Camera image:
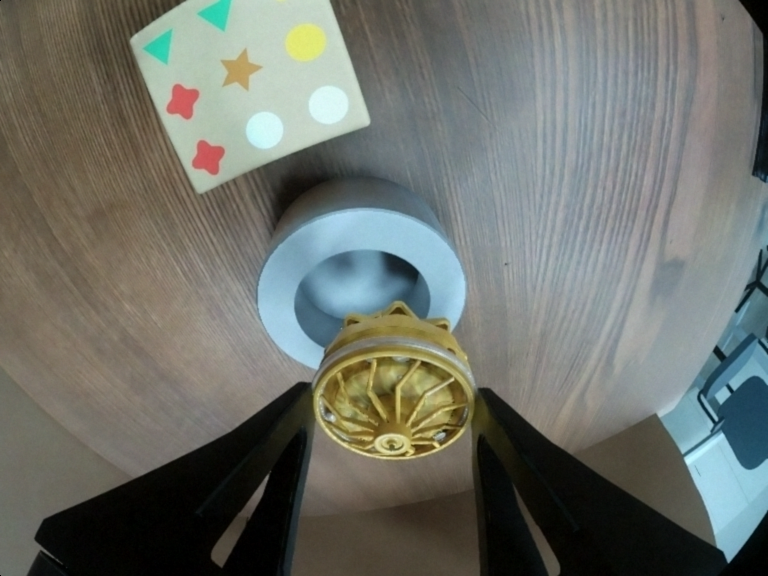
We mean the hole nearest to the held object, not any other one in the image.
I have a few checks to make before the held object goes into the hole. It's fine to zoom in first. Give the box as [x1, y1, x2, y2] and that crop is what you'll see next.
[220, 90, 610, 480]
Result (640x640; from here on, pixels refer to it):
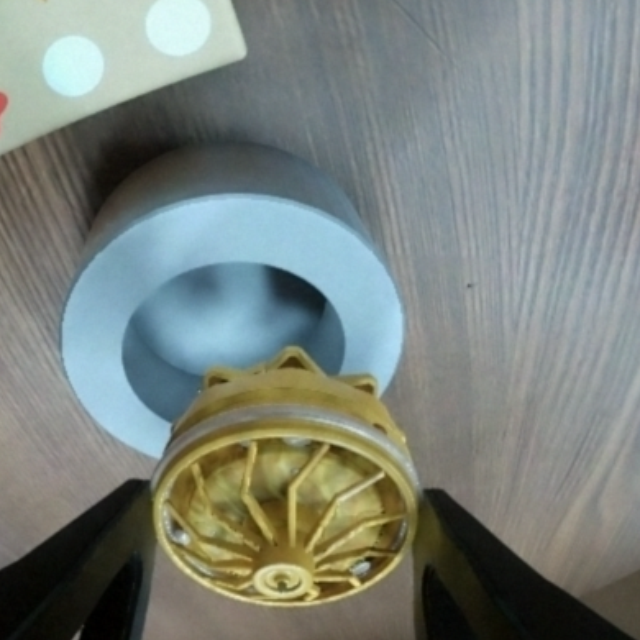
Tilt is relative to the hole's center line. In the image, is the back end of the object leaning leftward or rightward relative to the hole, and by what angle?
Leftward, 8°
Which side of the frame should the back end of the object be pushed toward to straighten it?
Right
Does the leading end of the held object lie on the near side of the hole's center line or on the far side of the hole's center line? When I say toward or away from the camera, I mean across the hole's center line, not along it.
far side
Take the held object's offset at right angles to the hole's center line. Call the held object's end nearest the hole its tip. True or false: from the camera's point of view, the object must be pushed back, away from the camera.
False
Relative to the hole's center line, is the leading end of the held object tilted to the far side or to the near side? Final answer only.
far side
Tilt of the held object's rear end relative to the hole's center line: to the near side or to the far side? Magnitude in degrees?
near side, 11 degrees
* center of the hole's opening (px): [234, 360]
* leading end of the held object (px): [287, 447]
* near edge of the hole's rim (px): [218, 262]
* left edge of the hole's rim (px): [124, 374]
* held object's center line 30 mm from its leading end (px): [283, 555]
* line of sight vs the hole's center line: 40 degrees
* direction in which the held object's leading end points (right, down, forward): [0.05, -0.44, 0.89]
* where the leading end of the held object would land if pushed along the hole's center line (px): [276, 384]
